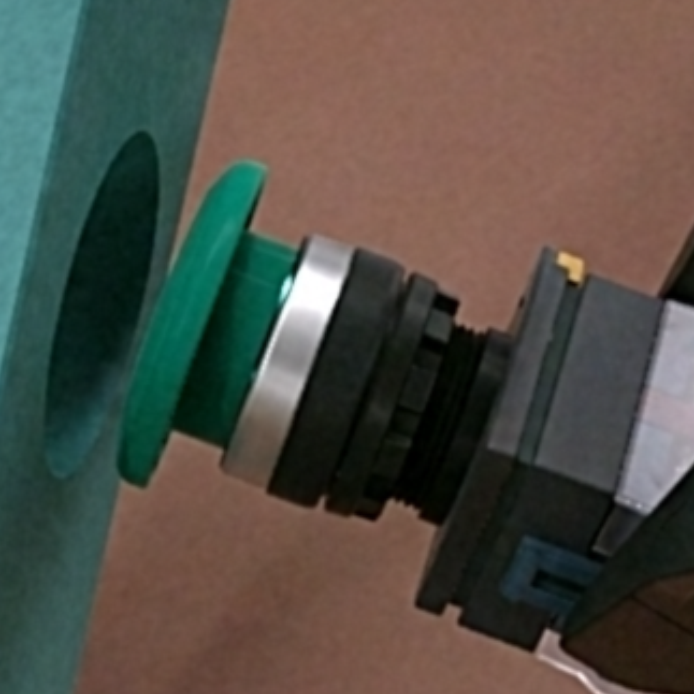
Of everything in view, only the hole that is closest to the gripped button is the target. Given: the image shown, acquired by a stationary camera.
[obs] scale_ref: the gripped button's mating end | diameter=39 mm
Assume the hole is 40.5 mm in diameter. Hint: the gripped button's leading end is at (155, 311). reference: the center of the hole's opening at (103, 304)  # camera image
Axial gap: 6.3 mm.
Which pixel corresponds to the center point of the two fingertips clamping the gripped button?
(637, 472)

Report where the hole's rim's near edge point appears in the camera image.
(62, 294)

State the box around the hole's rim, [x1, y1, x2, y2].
[44, 130, 159, 476]

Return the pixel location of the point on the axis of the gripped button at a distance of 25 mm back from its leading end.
(362, 389)

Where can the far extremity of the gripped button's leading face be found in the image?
(161, 310)

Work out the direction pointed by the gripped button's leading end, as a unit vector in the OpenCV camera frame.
[-0.94, -0.35, 0.01]

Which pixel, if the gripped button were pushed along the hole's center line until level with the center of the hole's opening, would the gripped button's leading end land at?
(102, 298)

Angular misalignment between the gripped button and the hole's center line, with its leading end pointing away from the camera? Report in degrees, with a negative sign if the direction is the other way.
-10

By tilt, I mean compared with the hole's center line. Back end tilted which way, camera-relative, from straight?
Away from the camera.
